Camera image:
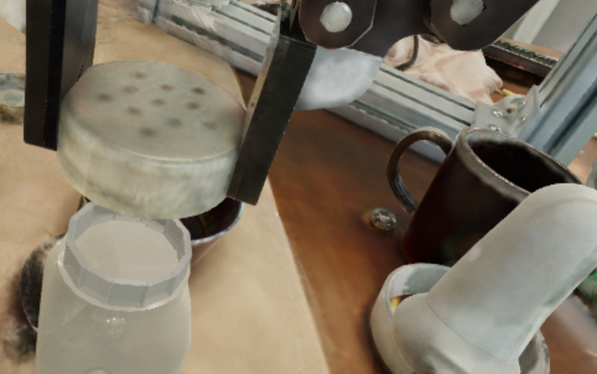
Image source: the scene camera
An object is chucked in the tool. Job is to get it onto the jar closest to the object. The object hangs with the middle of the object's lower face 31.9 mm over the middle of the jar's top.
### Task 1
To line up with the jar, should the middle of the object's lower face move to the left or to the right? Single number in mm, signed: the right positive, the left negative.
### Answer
0.2
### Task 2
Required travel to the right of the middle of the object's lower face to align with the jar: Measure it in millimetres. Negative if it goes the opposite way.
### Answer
0.2
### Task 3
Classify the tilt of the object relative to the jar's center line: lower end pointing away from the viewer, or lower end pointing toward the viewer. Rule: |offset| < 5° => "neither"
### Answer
neither
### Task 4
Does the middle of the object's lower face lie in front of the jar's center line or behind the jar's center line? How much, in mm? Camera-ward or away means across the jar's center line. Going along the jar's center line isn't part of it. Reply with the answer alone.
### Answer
7.9 mm in front
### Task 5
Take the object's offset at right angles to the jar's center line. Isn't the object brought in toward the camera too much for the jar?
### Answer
Yes
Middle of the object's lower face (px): (147, 161)
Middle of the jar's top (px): (131, 236)
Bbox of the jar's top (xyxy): [66, 195, 191, 286]
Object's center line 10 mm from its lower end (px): (155, 125)
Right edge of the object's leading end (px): (233, 180)
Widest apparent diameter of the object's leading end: 179 px
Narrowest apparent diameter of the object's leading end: 105 px
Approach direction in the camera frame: [-0.25, 0.78, 0.57]
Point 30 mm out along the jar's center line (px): (151, 149)
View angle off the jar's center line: 46°
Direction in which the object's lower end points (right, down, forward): [-0.23, 0.77, 0.59]
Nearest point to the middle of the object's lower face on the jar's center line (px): (153, 143)
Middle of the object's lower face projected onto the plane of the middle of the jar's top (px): (125, 256)
